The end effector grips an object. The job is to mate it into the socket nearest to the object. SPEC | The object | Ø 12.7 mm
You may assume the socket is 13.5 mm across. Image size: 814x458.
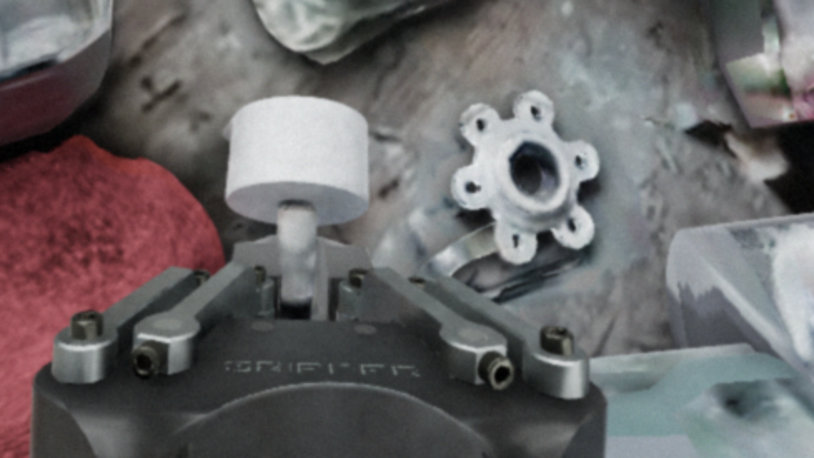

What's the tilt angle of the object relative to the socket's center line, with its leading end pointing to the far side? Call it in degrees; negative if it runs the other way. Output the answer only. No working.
-17
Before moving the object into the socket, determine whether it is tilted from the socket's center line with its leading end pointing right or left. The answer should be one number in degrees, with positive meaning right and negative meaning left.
0
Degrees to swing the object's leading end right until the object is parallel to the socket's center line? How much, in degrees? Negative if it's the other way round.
0
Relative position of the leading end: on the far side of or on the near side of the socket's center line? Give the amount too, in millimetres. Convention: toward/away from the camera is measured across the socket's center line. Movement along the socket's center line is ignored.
4.8 mm to the near side
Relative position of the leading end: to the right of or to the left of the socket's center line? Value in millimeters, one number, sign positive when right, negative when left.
0.4
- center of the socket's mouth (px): (296, 205)
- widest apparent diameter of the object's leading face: 39 px
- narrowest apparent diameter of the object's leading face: 1 px
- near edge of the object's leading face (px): (297, 205)
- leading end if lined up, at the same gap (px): (296, 210)
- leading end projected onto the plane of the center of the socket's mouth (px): (298, 201)
